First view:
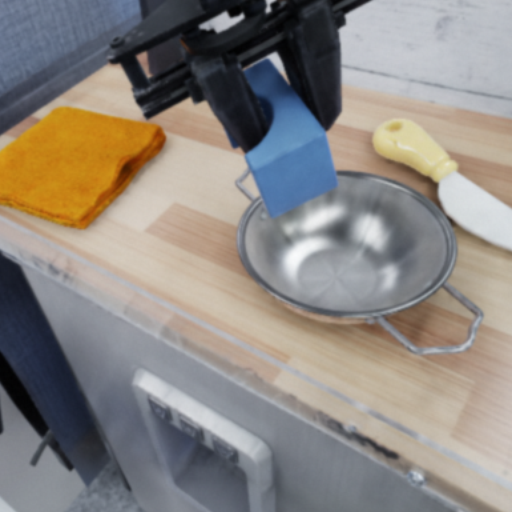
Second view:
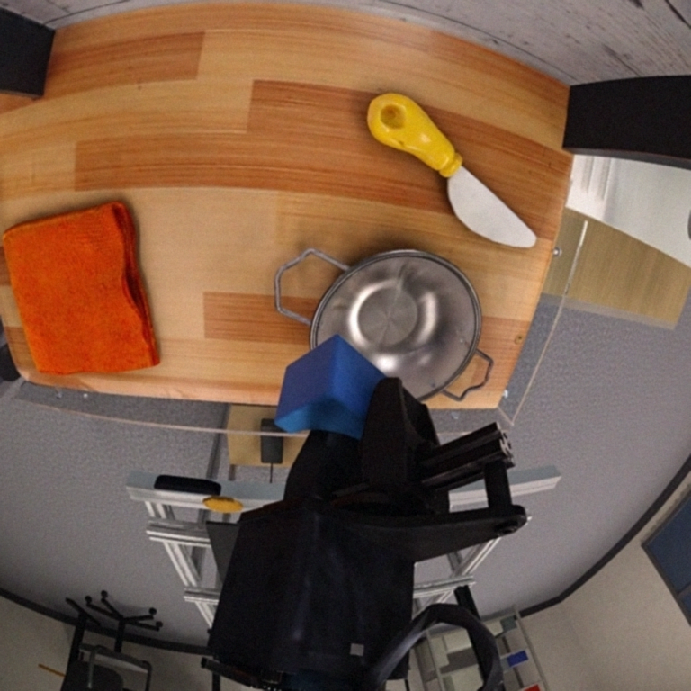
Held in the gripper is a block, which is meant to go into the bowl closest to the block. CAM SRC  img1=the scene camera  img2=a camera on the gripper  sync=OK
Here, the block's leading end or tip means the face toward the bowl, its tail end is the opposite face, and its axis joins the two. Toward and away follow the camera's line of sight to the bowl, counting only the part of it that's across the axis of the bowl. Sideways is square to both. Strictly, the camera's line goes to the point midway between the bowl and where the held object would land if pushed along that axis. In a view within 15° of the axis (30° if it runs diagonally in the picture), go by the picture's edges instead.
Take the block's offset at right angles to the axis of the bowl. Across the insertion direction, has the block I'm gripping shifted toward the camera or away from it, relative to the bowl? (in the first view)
It has shifted away from the camera.

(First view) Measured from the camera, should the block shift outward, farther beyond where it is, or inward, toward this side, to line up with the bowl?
Inward

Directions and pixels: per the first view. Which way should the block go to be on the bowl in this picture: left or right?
right

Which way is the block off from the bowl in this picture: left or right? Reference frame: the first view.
left

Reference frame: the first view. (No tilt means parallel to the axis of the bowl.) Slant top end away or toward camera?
away

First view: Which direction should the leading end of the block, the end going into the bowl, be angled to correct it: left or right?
left
